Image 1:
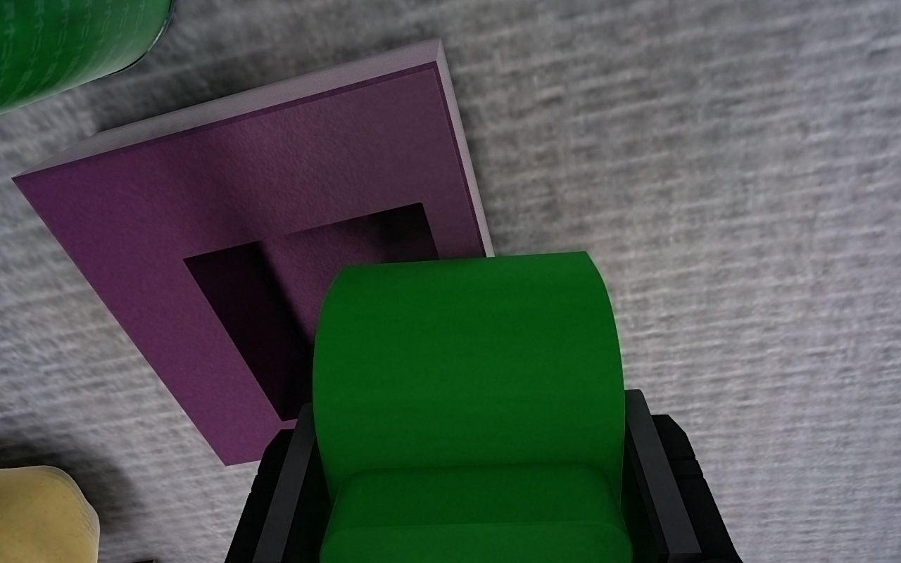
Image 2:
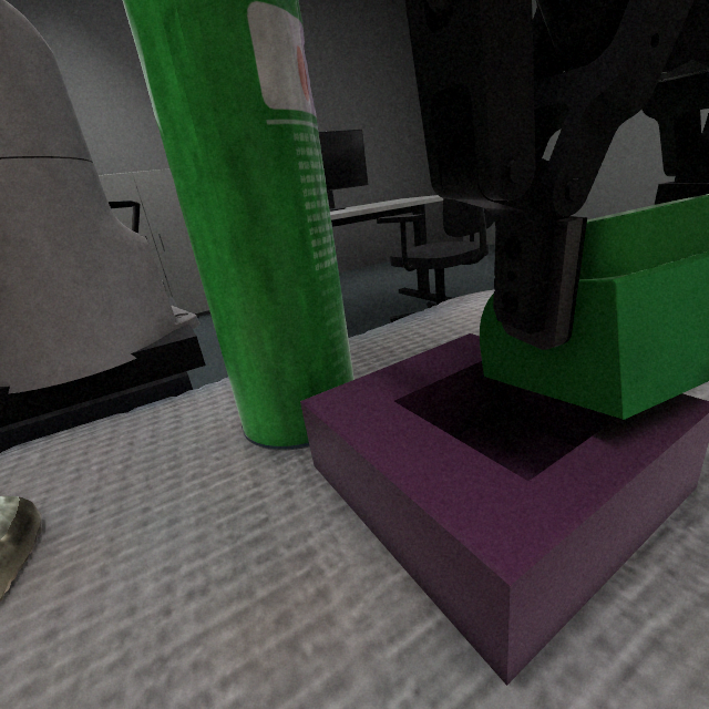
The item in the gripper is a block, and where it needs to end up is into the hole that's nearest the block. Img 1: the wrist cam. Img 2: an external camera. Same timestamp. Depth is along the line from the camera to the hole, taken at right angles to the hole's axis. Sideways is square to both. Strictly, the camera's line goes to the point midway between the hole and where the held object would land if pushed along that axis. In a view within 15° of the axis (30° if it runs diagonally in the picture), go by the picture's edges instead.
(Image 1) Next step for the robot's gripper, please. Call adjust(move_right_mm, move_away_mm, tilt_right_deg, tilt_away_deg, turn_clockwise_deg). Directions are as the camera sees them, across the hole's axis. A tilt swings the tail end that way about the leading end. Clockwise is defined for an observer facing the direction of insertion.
adjust(-35.2, -1.7, 3, 10, -10)
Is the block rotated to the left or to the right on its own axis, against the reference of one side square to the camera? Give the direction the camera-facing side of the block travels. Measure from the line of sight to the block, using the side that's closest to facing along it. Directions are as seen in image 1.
left
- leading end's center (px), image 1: (470, 360)
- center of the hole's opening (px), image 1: (342, 327)
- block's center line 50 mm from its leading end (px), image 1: (470, 505)
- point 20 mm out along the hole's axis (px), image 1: (327, 378)
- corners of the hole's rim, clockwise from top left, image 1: (182, 258), (421, 201), (479, 385), (282, 421)
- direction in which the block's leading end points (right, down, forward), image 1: [0.03, -0.39, 0.92]
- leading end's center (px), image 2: (603, 369)
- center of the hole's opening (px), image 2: (510, 399)
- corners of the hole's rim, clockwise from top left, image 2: (393, 401), (499, 352), (645, 398), (528, 481)
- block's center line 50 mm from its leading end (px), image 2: (594, 229)
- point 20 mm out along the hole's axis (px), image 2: (511, 349)
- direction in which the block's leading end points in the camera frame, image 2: [0.21, 0.95, 0.23]
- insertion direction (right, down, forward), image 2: [0.13, 0.91, 0.38]
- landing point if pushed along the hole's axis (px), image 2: (601, 383)
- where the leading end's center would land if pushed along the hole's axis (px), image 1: (469, 346)
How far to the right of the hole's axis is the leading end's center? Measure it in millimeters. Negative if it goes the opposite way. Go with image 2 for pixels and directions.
+29
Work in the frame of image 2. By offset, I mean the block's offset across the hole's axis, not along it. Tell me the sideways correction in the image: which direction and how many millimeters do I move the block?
Left, 29 mm
